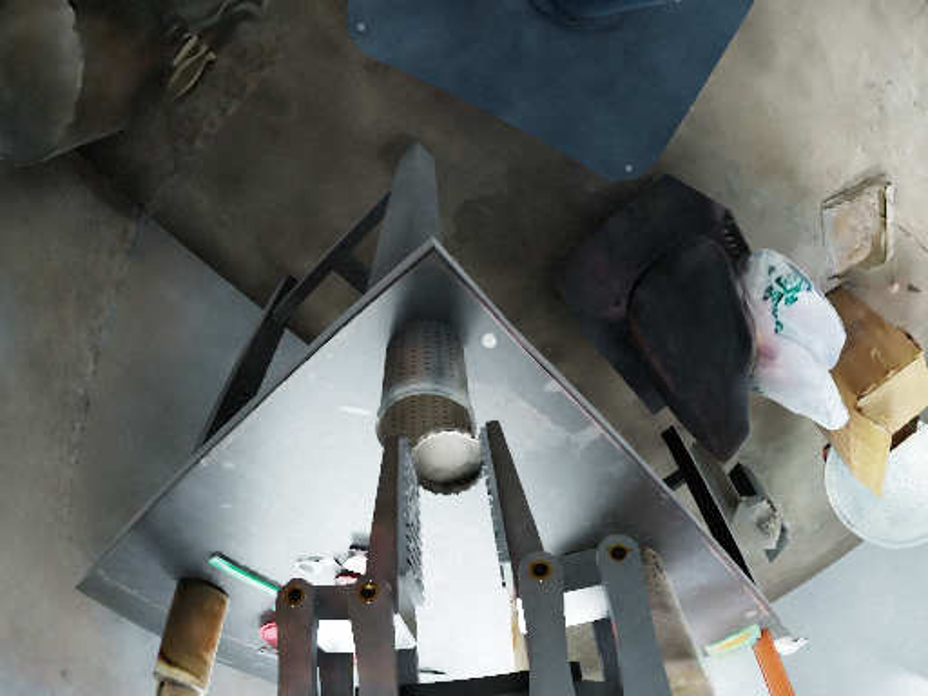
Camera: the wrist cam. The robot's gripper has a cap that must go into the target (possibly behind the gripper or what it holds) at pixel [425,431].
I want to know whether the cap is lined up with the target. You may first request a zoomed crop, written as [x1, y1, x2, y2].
[360, 310, 600, 550]
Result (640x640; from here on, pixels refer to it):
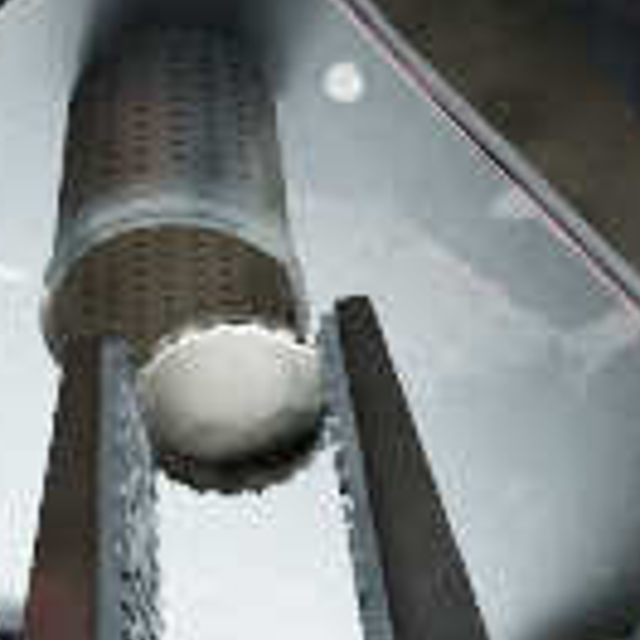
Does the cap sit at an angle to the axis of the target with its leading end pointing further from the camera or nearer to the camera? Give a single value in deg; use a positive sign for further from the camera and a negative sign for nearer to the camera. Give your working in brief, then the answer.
Leading end at [231, 386]
10 mm back along its center line: [234, 434]
If it were straight, that would be at [235, 442]
The difference has a component of 7.5 px nearer to the camera
At about 5.13 px/mm, that's 7.5 / 5.13 = 1.5 mm
Its tail end leans asin(1.5 / 10) = 9° that way, so its leading end points further from the camera
=> 9
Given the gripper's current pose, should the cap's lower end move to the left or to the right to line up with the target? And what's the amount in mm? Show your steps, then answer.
Leading end at [231, 386], target at [174, 326]
Gap along the axis ≈ 10.8 mm
Pushed straight in, it lands at [228, 331]
Its miss has a component of 53.6 px to the right
Scale that way ≈ 7.16 px/mm
Offset = 53.6 / 7.16 = 7.5 mm
=> left, 7.5 mm
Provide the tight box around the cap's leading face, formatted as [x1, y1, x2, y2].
[137, 309, 325, 457]
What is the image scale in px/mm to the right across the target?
7.2
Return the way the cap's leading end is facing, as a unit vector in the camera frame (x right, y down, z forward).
[-0.07, -0.42, 0.90]
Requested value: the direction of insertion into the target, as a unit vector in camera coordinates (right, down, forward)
[-0.07, -0.55, 0.83]
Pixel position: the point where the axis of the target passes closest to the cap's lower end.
[175, 381]
